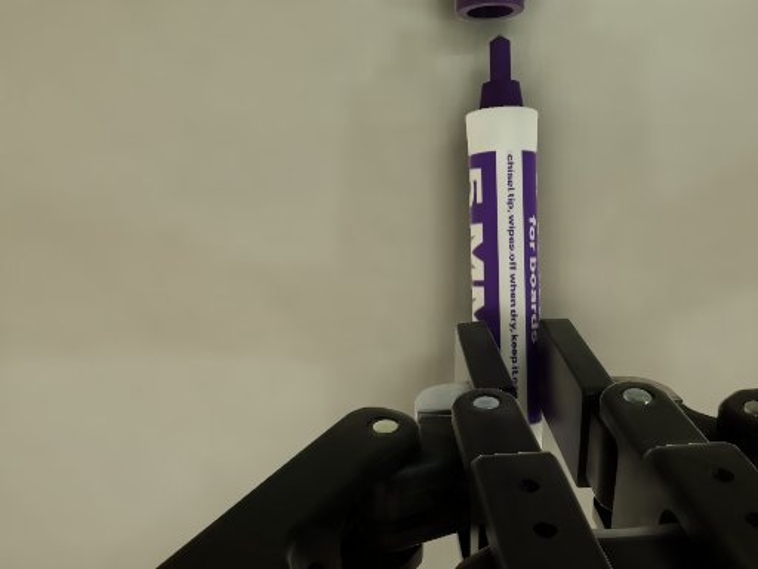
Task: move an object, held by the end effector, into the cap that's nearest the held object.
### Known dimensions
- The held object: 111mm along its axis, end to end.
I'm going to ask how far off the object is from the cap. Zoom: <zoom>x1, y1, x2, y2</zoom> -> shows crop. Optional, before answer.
<zoom>420, 0, 600, 180</zoom>
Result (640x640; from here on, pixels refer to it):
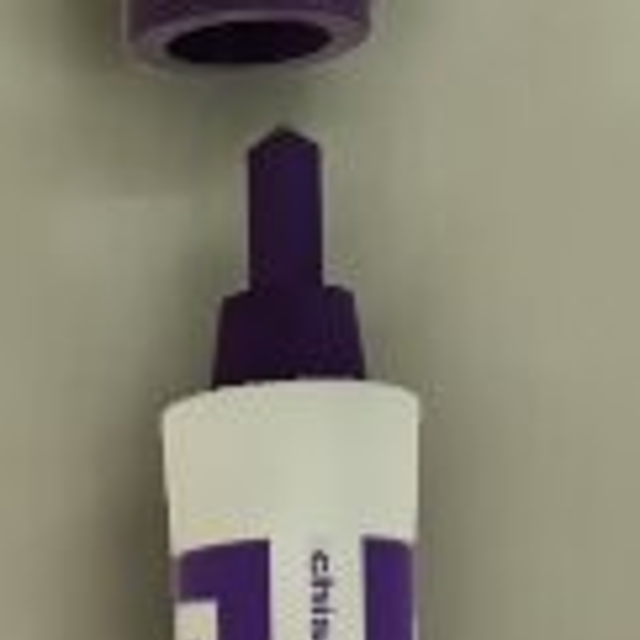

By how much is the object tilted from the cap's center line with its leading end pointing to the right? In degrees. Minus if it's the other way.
-1.1

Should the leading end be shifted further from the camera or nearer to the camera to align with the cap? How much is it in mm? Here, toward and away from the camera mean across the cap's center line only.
further, 1.5 mm

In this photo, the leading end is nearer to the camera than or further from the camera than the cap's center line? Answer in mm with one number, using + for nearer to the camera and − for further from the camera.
1.5

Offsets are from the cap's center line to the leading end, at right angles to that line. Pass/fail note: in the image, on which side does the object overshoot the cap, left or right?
Right
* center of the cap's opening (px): (248,43)
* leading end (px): (282,121)
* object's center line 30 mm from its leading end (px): (292,568)
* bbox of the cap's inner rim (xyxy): [164, 19, 332, 65]
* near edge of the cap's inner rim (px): (247,19)
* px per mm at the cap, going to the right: 14.9
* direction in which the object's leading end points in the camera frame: [-0.03, -1.00, -0.02]
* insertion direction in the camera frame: [-0.02, -1.00, -0.10]
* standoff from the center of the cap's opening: 5.7 mm
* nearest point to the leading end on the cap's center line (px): (248,129)
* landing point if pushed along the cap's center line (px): (282,34)
